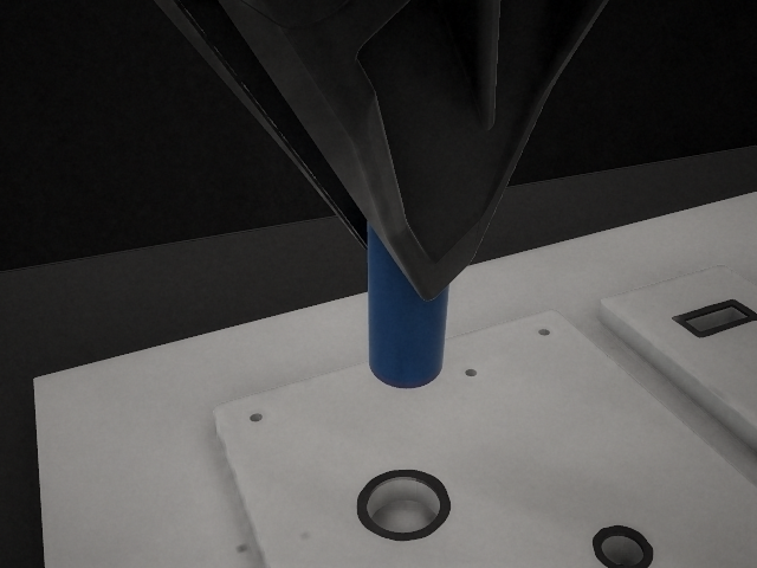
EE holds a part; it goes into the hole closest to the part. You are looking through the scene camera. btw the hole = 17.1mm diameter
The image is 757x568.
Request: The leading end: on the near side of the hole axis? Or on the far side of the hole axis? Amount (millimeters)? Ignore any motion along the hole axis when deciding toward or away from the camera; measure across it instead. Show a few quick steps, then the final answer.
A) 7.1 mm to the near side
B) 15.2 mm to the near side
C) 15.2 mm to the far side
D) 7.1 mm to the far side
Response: Leading end at (405, 361), hole at (403, 503)
Gap along the axis ≈ 35.9 mm
Pushed straight in, it lands at (409, 481)
Its miss has a component of 22.3 px to the far side
Scale that way ≈ 3.15 px/mm
Offset = 22.3 / 3.15 = 7.1 mm
Final answer: D
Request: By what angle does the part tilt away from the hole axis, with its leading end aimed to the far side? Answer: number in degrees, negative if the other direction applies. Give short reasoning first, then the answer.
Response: If it were straight, the part would be seen about 53° from end-on
It's seen about 43° from end-on
Its upper end leans 53 - 43 = 10° to the near side, so its leading end points to the far side
Final answer: 10
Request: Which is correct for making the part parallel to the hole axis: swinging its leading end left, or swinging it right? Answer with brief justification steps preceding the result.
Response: Leading end at (405, 361)
20 mm back along its center line: (408, 294)
If it were straight, that would be at (403, 283)
The difference has a component of 4.6 px right
At about 4.94 px/mm, that's 4.6 / 4.94 = 0.9 mm
Its upper end leans asin(0.9 / 20) = 3° that way, so its leading end points left
Final answer: Right
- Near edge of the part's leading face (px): (406, 390)
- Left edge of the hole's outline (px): (366, 504)
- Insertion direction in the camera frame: [0.04, 0.85, 0.52]
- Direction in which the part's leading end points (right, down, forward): [0.00, 0.74, 0.67]
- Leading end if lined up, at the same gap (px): (398, 382)
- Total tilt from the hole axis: 11 deg
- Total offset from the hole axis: 7.3 mm
